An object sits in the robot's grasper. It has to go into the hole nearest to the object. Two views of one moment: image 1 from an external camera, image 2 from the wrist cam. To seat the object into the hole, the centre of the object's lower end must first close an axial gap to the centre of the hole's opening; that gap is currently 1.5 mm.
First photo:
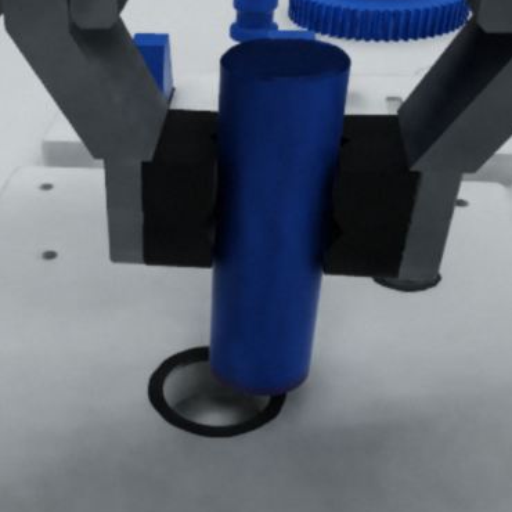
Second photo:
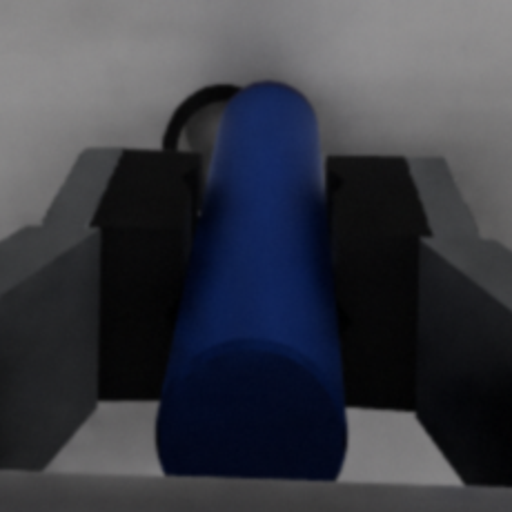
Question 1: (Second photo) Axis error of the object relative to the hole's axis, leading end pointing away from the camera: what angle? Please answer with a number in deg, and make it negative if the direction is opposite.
1
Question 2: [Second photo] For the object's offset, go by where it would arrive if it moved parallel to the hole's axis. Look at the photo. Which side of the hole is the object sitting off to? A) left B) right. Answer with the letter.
B
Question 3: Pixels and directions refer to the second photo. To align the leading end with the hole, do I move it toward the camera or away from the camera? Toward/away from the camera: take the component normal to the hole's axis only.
Away
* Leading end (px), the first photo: (258, 366)
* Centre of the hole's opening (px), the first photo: (216, 389)
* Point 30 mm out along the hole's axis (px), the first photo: (223, 224)
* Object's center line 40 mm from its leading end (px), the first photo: (280, 130)
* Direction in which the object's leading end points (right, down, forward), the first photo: [0.05, 0.78, 0.62]
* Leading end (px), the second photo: (268, 129)
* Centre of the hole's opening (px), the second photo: (229, 152)
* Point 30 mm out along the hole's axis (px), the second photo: (205, 294)
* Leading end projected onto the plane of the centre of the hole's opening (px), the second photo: (268, 124)
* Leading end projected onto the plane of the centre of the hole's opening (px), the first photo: (258, 373)
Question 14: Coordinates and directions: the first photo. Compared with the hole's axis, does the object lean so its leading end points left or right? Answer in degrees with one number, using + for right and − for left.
0
